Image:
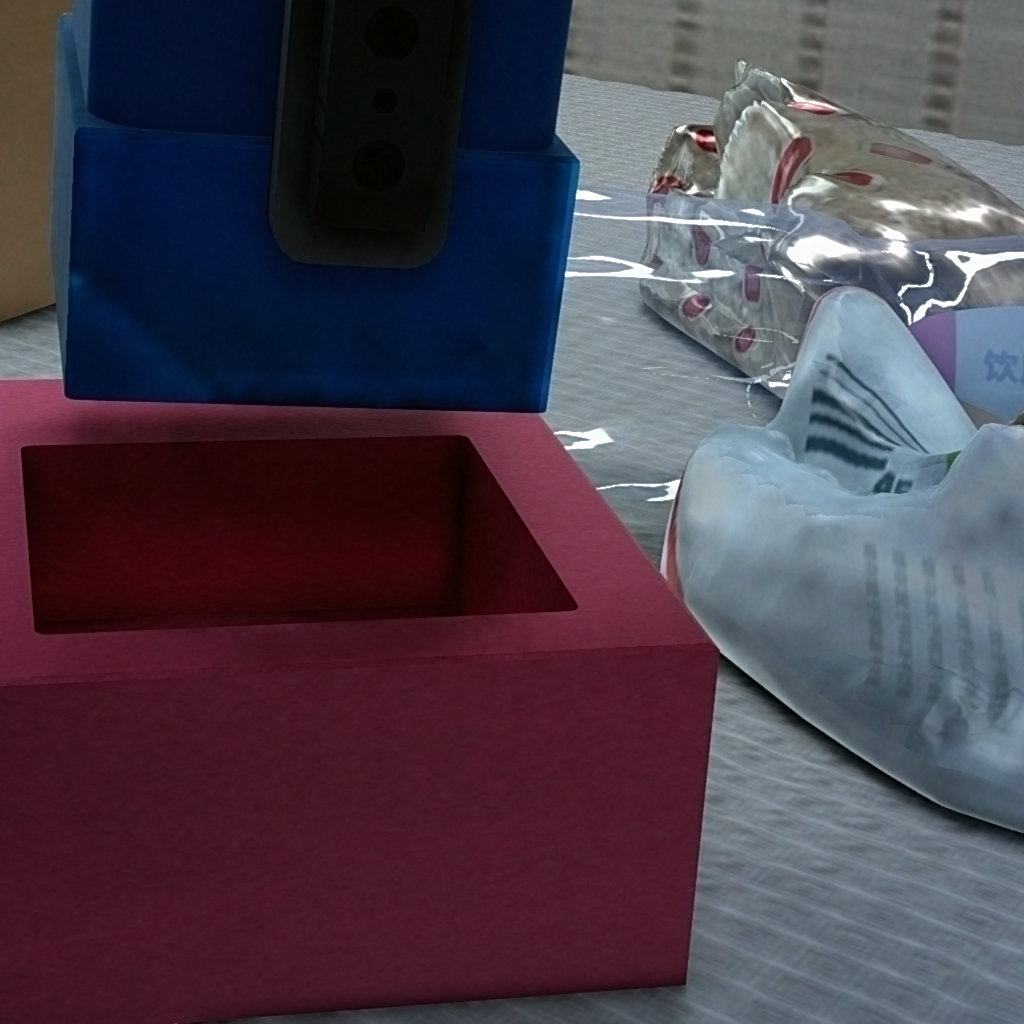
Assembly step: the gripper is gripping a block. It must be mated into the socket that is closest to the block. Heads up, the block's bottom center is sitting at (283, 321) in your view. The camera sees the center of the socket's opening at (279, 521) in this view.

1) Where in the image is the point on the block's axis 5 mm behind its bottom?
(285, 288)

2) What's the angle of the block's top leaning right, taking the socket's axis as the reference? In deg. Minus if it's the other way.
3

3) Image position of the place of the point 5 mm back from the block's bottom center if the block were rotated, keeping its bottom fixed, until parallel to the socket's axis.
(283, 288)

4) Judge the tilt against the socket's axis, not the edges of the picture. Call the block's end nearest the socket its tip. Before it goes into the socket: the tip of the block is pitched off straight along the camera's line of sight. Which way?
Away from the lens

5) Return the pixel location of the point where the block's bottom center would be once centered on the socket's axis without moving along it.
(282, 374)

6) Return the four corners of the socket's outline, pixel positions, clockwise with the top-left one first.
(20, 445), (466, 434), (581, 610), (34, 635)

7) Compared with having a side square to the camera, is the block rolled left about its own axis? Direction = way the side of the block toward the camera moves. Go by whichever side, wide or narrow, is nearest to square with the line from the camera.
No

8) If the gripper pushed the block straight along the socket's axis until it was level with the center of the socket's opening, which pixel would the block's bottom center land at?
(280, 458)

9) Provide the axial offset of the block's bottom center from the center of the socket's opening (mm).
21.2

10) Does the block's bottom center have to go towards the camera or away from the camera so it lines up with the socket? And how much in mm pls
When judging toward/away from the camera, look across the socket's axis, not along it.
25.7 mm towards

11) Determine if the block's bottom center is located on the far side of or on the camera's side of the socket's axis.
Far side

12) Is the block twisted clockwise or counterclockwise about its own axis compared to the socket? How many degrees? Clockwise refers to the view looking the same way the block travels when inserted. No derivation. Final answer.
0 deg
